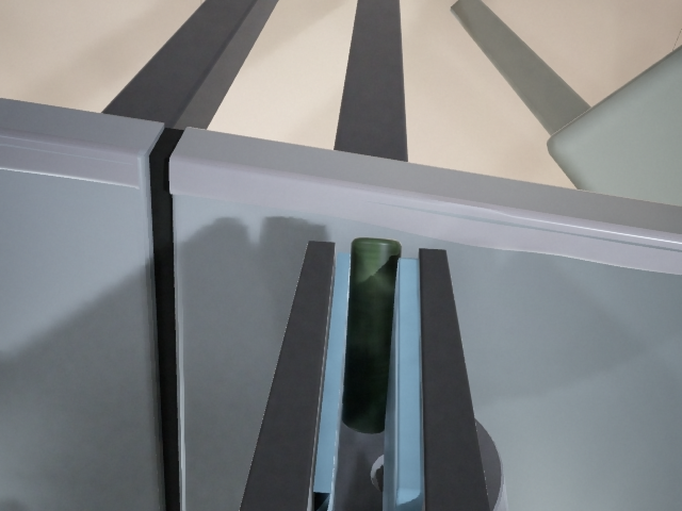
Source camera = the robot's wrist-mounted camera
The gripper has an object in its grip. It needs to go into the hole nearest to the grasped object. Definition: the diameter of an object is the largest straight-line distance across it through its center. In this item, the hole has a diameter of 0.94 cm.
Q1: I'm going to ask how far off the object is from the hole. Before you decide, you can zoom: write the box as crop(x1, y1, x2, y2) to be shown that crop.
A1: crop(210, 211, 510, 511)
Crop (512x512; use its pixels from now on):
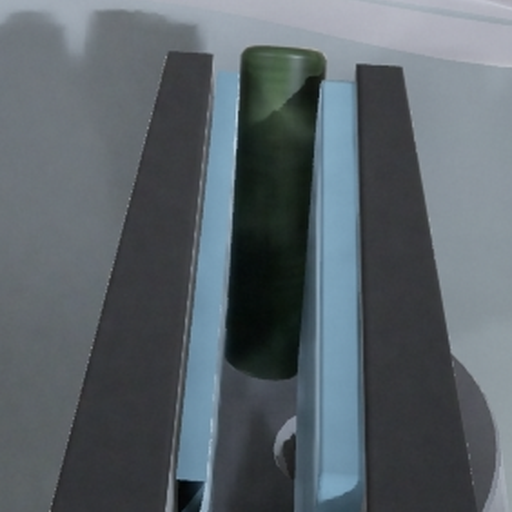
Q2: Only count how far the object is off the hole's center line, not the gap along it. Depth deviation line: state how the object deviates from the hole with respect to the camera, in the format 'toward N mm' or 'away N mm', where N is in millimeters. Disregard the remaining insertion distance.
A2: away 4 mm
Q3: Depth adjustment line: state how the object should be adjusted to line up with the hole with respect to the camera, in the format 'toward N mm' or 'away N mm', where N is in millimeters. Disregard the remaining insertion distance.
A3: toward 4 mm
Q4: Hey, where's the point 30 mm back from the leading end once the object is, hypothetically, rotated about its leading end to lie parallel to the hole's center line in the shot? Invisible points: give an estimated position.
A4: (195, 141)
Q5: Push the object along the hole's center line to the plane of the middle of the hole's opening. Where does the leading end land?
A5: (279, 427)
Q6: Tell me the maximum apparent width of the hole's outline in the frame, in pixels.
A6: 92 px
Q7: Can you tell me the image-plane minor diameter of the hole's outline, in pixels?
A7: 76 px
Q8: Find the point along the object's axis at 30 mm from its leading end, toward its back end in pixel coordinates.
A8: (282, 86)
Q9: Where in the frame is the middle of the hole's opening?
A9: (318, 445)
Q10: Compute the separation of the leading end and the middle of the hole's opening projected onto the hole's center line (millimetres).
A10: 9 mm
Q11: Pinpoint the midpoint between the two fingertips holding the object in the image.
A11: (275, 173)
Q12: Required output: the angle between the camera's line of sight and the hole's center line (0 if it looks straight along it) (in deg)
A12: 38°
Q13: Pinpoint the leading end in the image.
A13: (263, 371)
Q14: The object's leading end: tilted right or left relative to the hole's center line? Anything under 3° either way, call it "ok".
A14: left
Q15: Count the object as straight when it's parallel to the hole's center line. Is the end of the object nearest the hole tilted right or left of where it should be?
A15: left
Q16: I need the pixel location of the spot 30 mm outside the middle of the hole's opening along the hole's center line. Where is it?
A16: (261, 232)
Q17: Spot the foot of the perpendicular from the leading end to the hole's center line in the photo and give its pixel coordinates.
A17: (303, 388)
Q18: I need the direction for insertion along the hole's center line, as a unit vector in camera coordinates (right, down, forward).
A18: [0.22, 0.81, 0.55]
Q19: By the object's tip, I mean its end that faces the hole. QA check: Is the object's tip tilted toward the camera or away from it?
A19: The tip is tilted 17° toward the camera.
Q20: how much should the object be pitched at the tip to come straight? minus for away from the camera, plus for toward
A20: -17°
